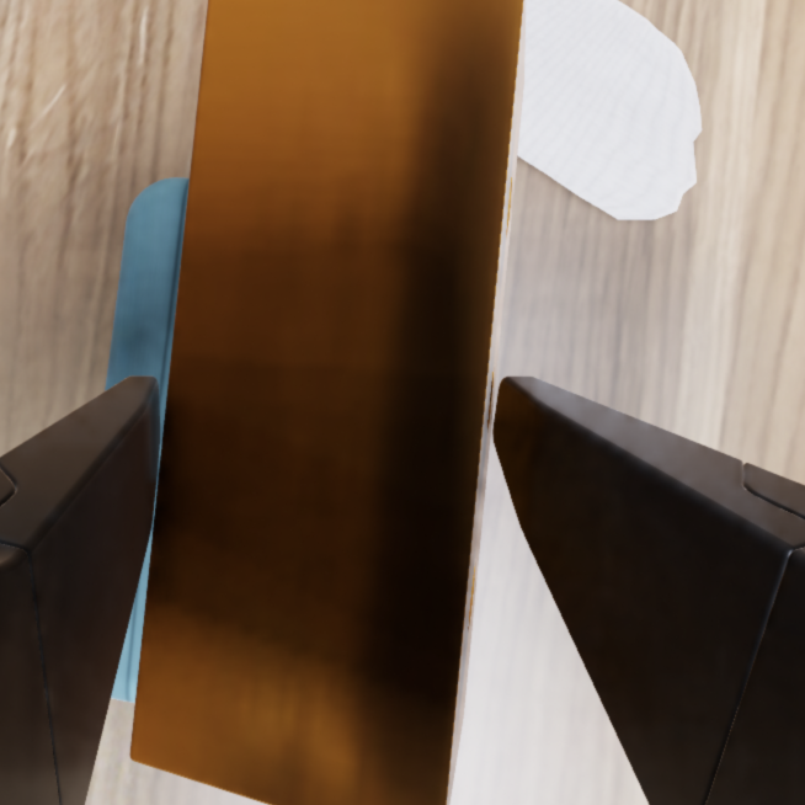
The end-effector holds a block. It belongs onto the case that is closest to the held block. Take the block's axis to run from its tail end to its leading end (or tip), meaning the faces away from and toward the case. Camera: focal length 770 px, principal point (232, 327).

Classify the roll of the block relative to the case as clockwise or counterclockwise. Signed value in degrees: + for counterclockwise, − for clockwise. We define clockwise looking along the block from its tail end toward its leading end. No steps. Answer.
0.5
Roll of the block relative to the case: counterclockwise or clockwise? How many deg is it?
counterclockwise, 0.5°
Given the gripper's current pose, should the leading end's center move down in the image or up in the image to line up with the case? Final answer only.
down
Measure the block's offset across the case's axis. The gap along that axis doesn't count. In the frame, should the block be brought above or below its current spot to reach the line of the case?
Below
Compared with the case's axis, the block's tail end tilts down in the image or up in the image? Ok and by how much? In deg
down, 1.7°
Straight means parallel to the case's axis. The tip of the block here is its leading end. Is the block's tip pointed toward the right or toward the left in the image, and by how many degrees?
Toward the right, 15.1°
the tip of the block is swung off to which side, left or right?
right
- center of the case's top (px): (271, 446)
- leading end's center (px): (371, 382)
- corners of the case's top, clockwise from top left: (142, 181), (466, 213), (413, 738), (75, 681)
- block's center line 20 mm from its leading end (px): (347, 384)
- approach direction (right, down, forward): [0.09, 0.09, 0.99]
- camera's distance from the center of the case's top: 16.3 cm
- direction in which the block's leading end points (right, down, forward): [0.35, 0.05, 0.94]
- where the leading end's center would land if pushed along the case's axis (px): (359, 384)
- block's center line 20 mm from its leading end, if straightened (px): (383, 379)
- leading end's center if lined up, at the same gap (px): (264, 457)
